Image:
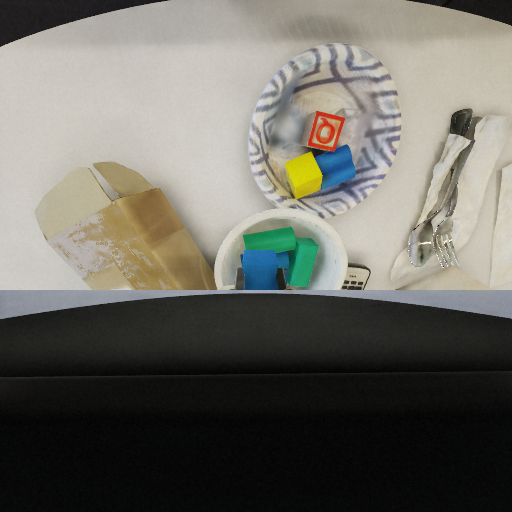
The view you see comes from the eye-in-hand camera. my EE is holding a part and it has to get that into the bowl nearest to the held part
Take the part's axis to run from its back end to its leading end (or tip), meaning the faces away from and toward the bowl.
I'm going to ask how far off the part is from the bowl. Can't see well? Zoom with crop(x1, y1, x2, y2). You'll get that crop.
crop(80, 140, 380, 440)
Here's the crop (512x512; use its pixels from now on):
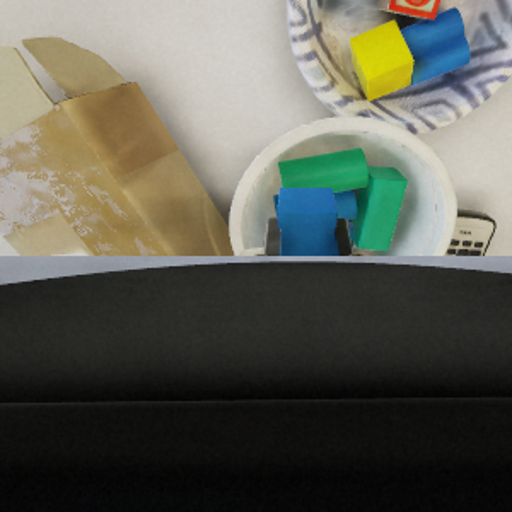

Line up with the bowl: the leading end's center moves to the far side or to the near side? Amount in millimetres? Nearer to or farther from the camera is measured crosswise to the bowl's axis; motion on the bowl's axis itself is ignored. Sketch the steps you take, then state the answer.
Leading end at [305, 231], bowl at [342, 229]
Gap along the axis ≈ 26.2 mm
Pushed straight in, it lands at [303, 210]
Its miss has a component of 25.2 px to the near side
Scale that way ≈ 1.27 px/mm
Offset = 25.2 / 1.27 = 19.8 mm
Final answer: Far side, 19.8 mm

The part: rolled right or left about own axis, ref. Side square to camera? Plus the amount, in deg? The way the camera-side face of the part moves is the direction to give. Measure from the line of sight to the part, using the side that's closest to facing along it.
Right, 3 degrees
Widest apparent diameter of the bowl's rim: 204 px
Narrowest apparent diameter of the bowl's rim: 172 px
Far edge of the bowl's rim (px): [354, 304]
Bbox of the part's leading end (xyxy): [279, 186, 332, 272]
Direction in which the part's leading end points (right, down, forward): [-0.02, -0.46, 0.89]
